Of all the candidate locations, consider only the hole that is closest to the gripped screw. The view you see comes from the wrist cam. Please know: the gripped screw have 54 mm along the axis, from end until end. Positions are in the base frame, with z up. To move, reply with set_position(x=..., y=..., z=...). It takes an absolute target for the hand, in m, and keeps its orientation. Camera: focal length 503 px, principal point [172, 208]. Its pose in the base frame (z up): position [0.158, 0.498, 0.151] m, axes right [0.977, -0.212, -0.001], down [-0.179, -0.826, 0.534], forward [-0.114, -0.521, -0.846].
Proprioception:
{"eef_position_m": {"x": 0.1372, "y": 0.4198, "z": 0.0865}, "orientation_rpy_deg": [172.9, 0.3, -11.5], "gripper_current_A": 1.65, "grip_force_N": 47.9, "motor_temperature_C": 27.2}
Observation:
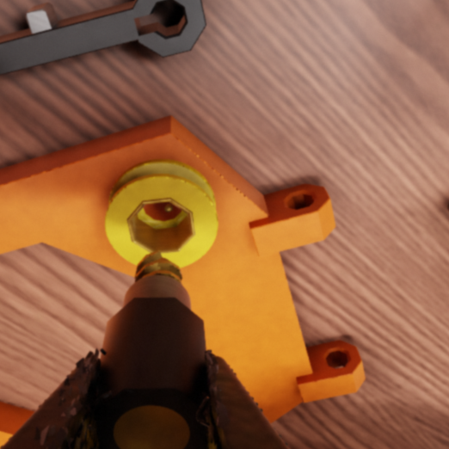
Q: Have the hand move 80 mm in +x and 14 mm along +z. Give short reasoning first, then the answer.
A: Now at {"x": 0.1372, "y": 0.4198, "z": 0.0865}
Move by {"x": 0.0800, "y": 0.0000, "z": 0.0140}
x: 0.1372 + 0.0800 = 0.2172
y: 0.4198 + 0.0000 = 0.4198
z: 0.0865 + 0.0140 = 0.1005
Answer: set_position(x=0.2172, y=0.4198, z=0.1005)
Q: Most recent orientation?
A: [172.9, 0.3, -11.5]
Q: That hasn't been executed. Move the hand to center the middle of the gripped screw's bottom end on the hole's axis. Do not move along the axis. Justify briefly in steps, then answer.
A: Now at {"x": 0.1372, "y": 0.4198, "z": 0.0865}
Move by {"x": 0.0003, "y": 0.0002, "z": 0.0000}
x: 0.1372 + 0.0003 = 0.1375
y: 0.4198 + 0.0002 = 0.4200
z: 0.0865 + 0.0000 = 0.0865
Answer: set_position(x=0.1375, y=0.4200, z=0.0865)
